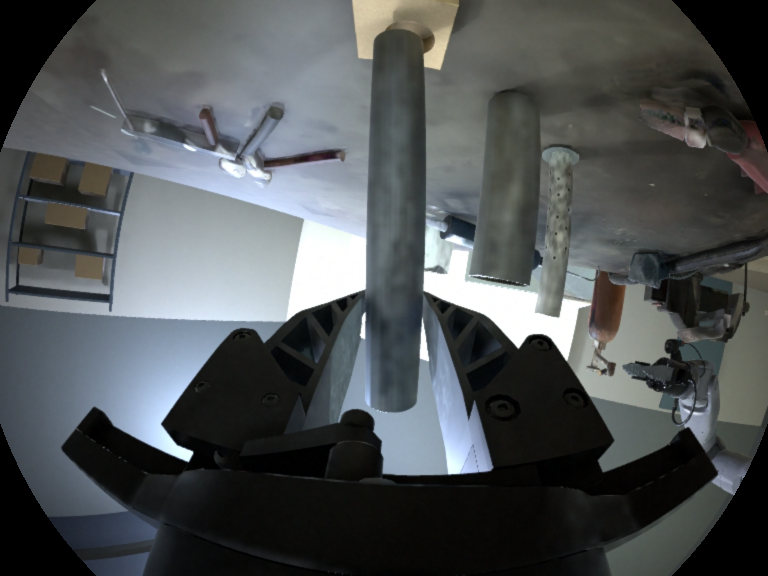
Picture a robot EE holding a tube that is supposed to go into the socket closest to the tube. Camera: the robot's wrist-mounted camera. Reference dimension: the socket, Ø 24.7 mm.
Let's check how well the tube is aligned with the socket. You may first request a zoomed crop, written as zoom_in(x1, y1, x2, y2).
zoom_in(220, 0, 500, 280)
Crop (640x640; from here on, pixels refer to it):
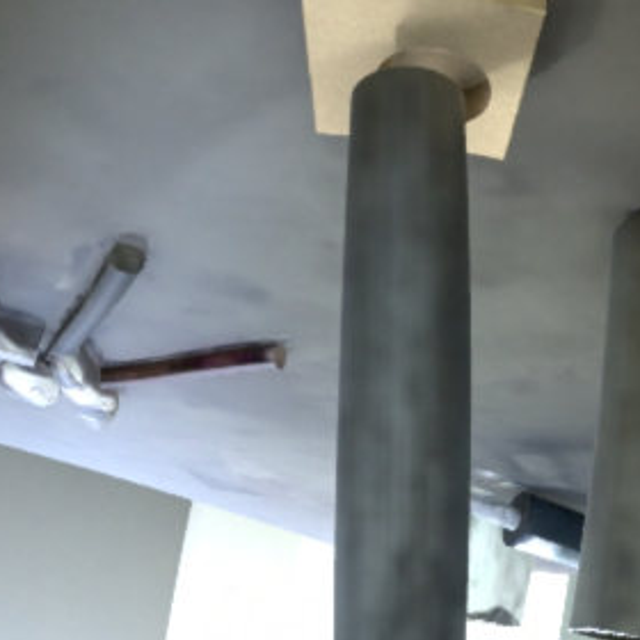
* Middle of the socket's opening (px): (432, 88)
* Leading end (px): (407, 99)
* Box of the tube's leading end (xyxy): [350, 64, 464, 131]
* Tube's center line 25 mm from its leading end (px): (407, 194)
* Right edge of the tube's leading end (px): (463, 106)
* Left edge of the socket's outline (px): (374, 77)
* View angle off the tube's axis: 48.0 degrees
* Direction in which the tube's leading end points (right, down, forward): [0.02, -0.99, -0.14]
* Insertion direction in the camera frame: [0.18, -0.98, -0.03]
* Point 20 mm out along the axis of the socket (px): (418, 147)
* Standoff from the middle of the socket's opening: 11 mm
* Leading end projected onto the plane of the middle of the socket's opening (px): (416, 68)
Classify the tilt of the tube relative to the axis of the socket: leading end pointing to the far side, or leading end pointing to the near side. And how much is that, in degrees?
Near side, 5.2 degrees
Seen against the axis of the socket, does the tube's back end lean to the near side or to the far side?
Far side
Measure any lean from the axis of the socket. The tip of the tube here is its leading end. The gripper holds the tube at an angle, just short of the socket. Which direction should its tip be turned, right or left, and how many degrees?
Right, 9.6 degrees
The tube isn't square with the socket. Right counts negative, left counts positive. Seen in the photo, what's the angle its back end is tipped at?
-9.6°
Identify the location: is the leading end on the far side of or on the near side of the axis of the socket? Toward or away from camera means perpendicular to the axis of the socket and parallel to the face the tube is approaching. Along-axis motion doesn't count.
Near side
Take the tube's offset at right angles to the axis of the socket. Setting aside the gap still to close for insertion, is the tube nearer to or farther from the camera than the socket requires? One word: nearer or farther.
nearer
